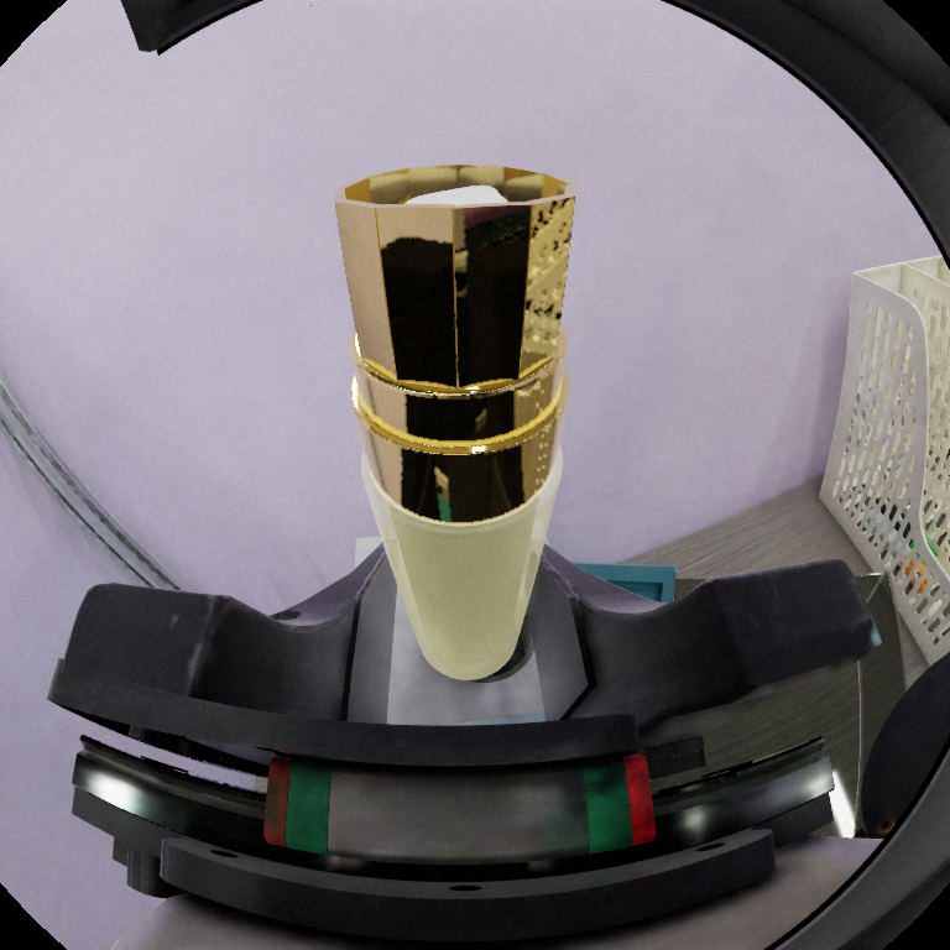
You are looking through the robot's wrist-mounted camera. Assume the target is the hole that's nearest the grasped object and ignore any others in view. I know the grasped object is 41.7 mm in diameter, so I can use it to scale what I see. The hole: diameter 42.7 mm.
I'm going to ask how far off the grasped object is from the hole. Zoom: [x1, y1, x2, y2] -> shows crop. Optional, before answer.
[220, 230, 680, 690]
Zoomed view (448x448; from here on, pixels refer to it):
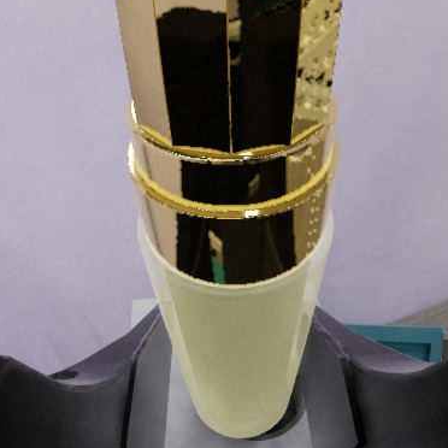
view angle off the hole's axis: 20°
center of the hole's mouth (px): (256, 390)
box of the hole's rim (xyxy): [209, 349, 303, 435]

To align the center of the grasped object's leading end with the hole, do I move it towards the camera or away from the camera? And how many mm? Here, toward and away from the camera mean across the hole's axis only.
away, 4.2 mm

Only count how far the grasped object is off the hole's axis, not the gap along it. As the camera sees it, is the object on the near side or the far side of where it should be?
the near side
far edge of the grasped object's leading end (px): (240, 350)
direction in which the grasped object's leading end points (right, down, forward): [0.00, 0.65, 0.76]
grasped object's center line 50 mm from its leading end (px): (239, 343)
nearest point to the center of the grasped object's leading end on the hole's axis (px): (256, 383)
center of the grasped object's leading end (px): (241, 393)

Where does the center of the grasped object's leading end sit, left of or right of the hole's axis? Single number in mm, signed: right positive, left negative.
-6.9

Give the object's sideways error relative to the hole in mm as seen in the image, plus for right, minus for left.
-6.9 mm
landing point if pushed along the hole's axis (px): (241, 399)

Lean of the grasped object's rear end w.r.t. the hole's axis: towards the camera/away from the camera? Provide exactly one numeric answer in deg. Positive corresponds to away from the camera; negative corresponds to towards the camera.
-1
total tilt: 1°
